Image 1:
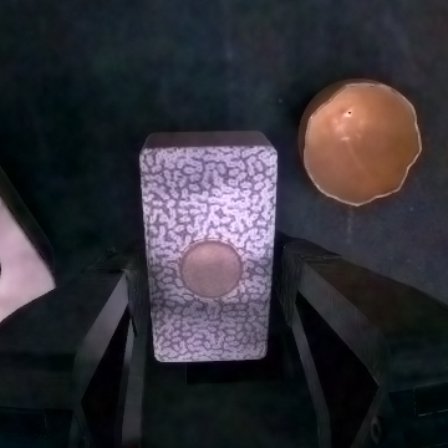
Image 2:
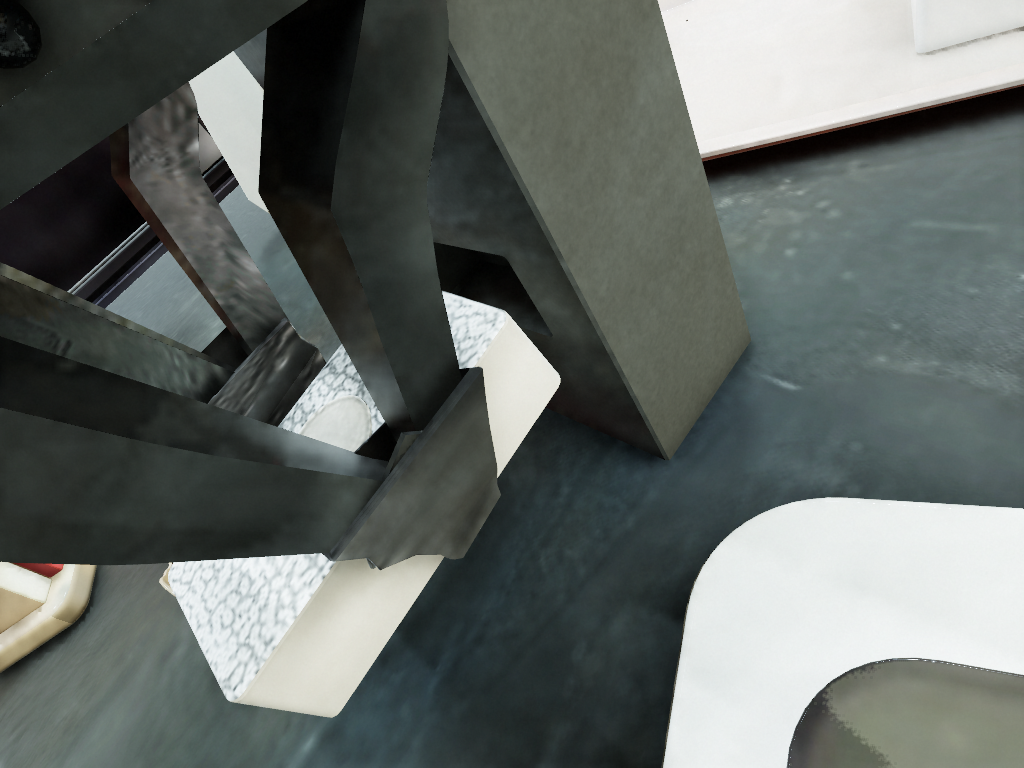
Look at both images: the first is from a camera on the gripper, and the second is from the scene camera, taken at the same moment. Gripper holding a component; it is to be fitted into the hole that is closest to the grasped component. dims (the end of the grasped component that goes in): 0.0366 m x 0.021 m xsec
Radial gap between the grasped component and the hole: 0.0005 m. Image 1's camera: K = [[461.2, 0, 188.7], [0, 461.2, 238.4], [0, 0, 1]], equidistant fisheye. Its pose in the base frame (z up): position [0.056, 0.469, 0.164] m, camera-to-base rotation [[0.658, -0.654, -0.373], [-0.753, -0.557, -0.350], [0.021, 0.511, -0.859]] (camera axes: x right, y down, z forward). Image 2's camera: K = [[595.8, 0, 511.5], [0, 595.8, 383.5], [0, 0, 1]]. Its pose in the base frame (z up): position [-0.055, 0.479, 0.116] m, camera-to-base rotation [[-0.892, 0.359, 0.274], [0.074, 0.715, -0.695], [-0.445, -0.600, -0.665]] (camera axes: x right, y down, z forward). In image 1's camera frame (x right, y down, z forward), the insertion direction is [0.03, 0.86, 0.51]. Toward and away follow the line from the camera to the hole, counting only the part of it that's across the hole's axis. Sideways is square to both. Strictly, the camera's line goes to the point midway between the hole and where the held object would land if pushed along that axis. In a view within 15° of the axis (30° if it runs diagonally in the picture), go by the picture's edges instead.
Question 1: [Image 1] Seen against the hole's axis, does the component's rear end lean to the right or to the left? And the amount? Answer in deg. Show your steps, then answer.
Leading end at (209, 342)
50 mm back along its center line: (209, 206)
If it were straight, that would be at (208, 213)
The difference has a component of 0.2 px to the left
At about 3.46 px/mm, that's 0.2 / 3.46 = 0.1 mm
Its rear end leans asin(0.1 / 50) = 0° that way
So: 0°

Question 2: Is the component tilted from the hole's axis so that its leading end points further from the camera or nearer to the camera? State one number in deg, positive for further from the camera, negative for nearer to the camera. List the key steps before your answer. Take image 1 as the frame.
Leading end at (209, 342)
50 mm back along its center line: (209, 206)
If it were straight, that would be at (208, 213)
The difference has a component of 8.1 px further from the camera
At about 1.59 px/mm, that's 8.1 / 1.59 = 5.1 mm
Its rear end leans asin(5.1 / 50) = 6° that way, so its leading end points nearer to the camera
So: -6
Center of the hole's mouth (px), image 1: (238, 358)
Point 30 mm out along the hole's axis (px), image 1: (241, 292)
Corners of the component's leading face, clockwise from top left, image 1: (158, 326), (256, 323), (265, 359), (156, 363)
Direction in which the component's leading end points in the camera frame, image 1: [0.02, 0.91, 0.42]
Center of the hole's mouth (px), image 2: (470, 283)
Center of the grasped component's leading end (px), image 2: (476, 323)
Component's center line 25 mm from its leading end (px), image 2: (400, 428)
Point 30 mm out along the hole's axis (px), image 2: (375, 391)
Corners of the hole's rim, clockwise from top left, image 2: (393, 234), (505, 256), (555, 338), (445, 303)
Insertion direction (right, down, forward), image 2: [0.60, -0.75, 0.27]
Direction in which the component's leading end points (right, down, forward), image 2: [0.56, -0.80, 0.20]
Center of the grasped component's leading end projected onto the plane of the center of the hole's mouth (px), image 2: (502, 293)
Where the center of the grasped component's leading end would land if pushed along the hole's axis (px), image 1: (209, 359)
